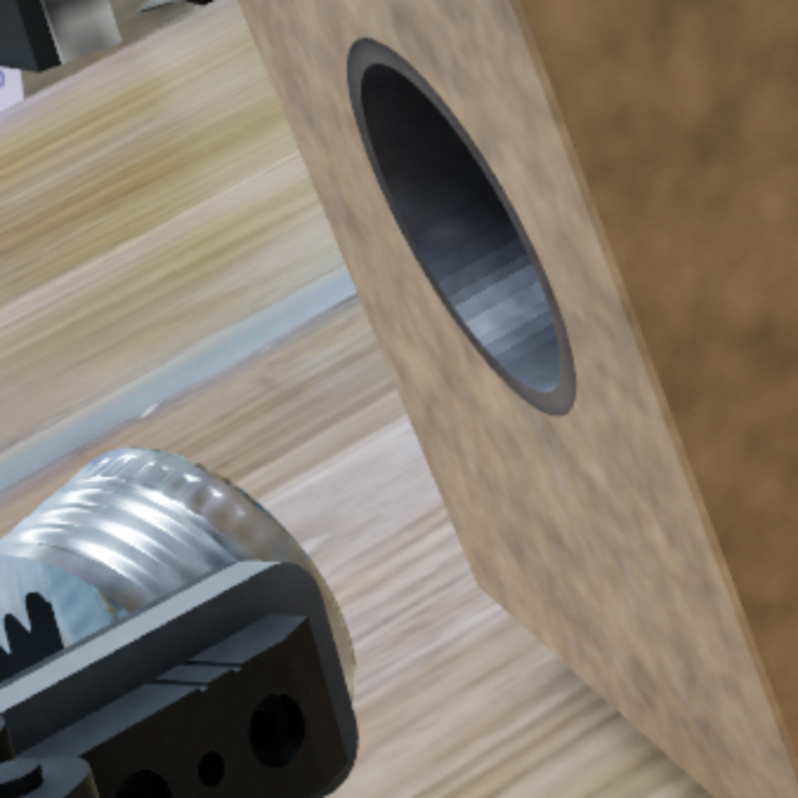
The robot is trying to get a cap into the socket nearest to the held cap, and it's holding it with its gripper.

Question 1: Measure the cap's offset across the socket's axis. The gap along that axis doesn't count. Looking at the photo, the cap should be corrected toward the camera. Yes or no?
Yes
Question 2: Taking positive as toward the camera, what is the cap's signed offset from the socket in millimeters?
-5.8 mm
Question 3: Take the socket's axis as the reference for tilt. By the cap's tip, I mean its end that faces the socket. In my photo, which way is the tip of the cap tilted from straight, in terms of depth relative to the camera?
Away from the camera
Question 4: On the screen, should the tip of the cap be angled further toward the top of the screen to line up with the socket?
No
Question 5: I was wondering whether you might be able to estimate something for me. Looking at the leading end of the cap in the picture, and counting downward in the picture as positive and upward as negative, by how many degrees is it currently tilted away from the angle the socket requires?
-11°
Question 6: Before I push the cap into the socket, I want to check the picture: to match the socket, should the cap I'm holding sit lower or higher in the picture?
higher
